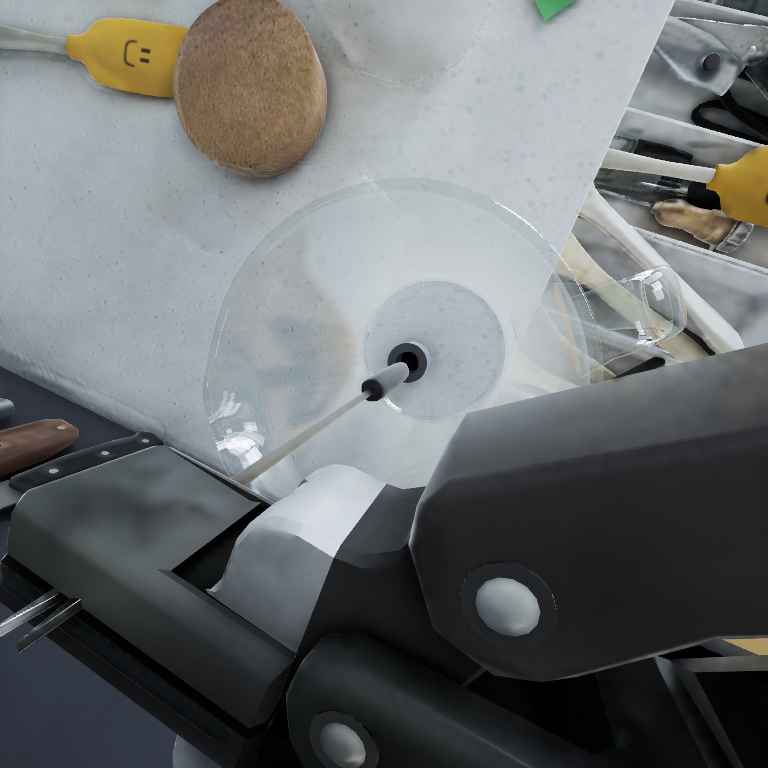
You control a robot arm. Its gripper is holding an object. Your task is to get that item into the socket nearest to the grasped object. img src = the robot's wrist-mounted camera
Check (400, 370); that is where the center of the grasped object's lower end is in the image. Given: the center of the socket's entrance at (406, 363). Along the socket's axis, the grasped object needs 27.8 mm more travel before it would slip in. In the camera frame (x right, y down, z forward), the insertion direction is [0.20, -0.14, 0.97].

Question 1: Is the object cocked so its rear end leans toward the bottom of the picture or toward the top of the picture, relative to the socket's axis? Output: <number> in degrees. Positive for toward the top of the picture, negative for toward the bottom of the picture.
-1
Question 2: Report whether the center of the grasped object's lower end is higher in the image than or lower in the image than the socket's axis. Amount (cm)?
lower, 0.28 cm
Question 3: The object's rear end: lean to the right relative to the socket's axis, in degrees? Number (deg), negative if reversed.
-1
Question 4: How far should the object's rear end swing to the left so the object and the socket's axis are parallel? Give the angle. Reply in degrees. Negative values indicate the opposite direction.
-1
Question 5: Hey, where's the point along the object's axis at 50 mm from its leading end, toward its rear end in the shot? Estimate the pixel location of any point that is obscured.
(384, 381)
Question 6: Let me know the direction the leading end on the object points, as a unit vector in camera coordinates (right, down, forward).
[0.21, -0.15, 0.97]
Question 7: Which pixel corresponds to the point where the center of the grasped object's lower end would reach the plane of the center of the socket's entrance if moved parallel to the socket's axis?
(406, 366)
